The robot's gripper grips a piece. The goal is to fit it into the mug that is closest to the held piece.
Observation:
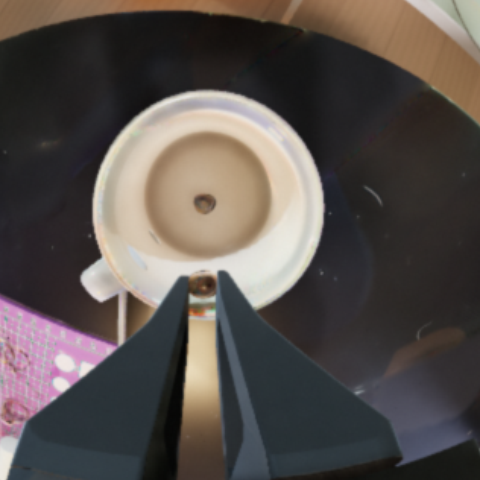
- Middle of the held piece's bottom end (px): [203, 282]
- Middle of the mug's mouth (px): [205, 212]
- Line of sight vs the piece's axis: 42 deg
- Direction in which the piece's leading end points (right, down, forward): [-0.05, -0.40, 0.91]
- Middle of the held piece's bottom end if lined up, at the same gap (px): [206, 213]
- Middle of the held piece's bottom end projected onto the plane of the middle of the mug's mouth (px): [203, 279]

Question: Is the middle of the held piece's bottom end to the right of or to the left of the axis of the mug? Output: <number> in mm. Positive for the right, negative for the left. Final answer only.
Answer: -1

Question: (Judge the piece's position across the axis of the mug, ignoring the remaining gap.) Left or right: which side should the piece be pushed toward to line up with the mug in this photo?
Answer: right

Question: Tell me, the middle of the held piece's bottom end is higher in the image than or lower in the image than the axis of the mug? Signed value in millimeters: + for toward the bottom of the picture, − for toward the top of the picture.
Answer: 23

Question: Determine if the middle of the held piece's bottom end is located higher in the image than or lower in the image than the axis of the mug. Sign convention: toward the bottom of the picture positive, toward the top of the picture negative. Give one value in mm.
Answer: 23

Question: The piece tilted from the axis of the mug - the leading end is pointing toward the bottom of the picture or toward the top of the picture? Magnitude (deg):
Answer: Hard to tell from this view: somewhere between 57 deg up and 4 deg up. A closer look or another angle would help.

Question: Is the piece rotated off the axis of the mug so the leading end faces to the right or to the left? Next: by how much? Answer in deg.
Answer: Can't tell exactly from this view: somewhere between 10 deg left and 42 deg right. A closer look or another angle would help.
